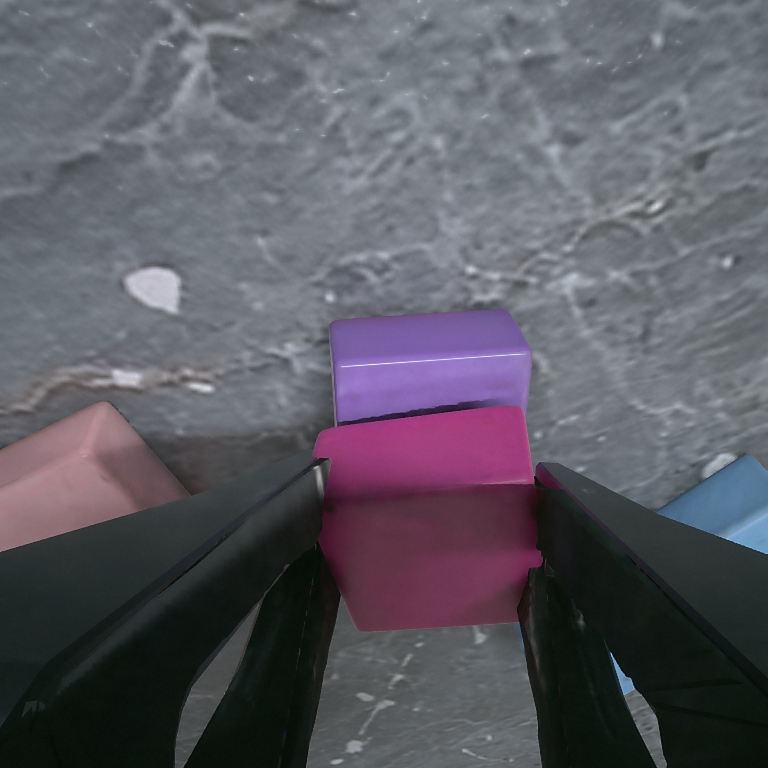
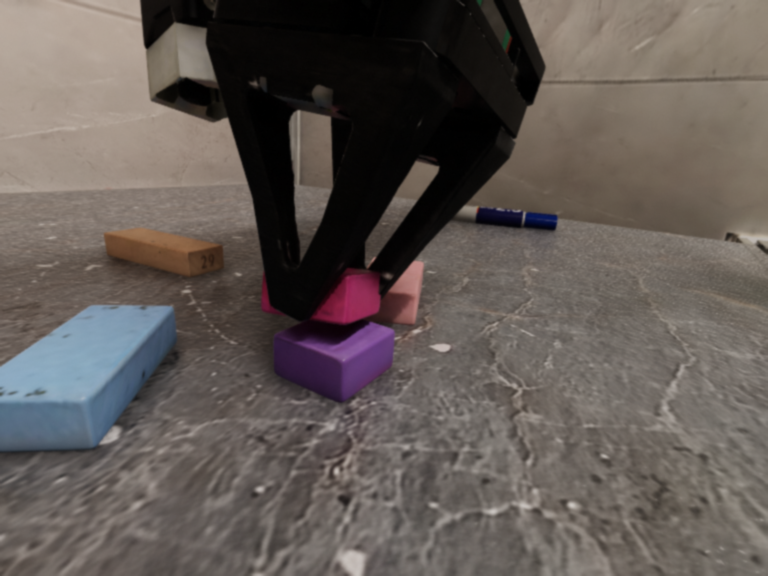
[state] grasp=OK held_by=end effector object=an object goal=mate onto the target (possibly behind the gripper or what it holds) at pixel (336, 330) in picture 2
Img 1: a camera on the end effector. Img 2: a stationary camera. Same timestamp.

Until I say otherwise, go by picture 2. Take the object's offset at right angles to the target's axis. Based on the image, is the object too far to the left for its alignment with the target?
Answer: Yes
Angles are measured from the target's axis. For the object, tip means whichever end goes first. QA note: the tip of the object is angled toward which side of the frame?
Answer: Left
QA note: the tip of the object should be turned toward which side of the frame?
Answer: Right
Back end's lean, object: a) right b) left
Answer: a
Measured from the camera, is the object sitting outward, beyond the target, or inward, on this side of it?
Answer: Outward
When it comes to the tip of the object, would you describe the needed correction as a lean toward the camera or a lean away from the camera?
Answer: Away
